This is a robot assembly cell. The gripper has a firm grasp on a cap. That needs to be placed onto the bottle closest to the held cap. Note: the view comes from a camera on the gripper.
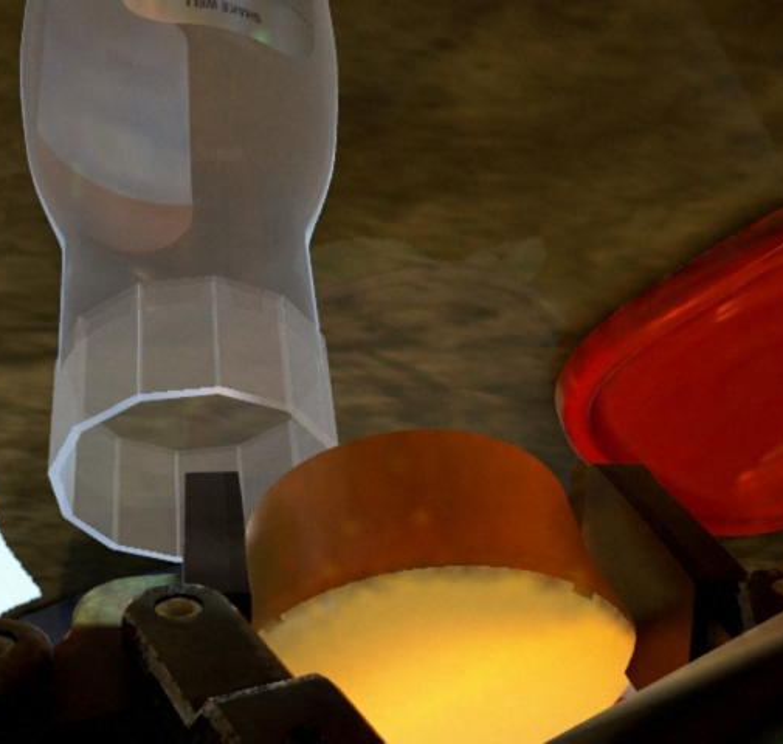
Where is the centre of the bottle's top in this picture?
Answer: x=197, y=480

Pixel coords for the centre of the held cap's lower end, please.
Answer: x=405, y=534

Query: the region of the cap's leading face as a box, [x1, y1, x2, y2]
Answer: [246, 427, 568, 623]

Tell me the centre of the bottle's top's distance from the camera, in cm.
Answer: 17.1 cm

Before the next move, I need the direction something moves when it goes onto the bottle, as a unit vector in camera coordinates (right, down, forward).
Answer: [-0.04, -0.75, 0.66]

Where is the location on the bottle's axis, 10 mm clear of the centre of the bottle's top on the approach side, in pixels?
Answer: x=199, y=541

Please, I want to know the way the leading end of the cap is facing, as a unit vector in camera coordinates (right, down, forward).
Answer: [-0.03, -0.72, 0.70]

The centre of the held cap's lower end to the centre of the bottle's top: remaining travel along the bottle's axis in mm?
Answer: 6.3 mm

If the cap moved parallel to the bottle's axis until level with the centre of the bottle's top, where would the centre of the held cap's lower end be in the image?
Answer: x=399, y=498

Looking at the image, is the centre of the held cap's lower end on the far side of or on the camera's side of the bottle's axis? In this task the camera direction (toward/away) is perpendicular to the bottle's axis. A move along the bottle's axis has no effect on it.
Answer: far side

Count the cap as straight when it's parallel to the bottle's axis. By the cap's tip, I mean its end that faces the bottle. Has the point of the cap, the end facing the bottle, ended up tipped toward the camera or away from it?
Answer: Away from it

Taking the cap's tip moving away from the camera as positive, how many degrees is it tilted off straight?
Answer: 3°
